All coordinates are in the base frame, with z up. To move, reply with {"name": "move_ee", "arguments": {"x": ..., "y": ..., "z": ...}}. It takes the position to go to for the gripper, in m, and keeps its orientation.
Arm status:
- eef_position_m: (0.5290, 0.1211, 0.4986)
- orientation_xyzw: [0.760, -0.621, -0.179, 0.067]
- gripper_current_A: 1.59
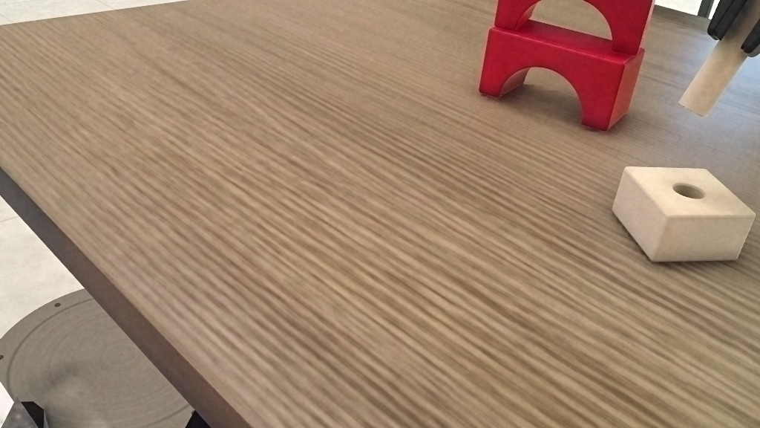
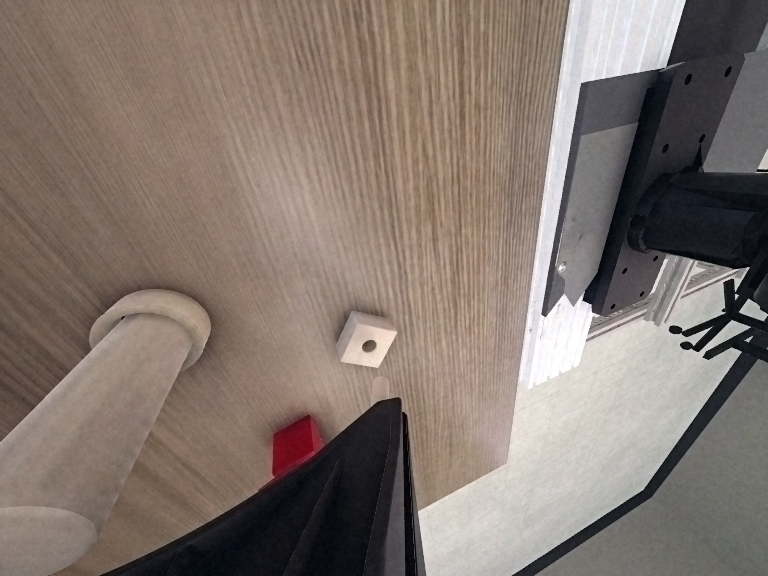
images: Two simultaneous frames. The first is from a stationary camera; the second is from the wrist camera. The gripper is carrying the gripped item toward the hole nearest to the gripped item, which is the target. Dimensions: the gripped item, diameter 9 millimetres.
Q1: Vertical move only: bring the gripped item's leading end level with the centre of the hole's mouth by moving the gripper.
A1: {"name": "move_ee", "arguments": {"x": 0.5290, "y": 0.1211, "z": 0.4756}}
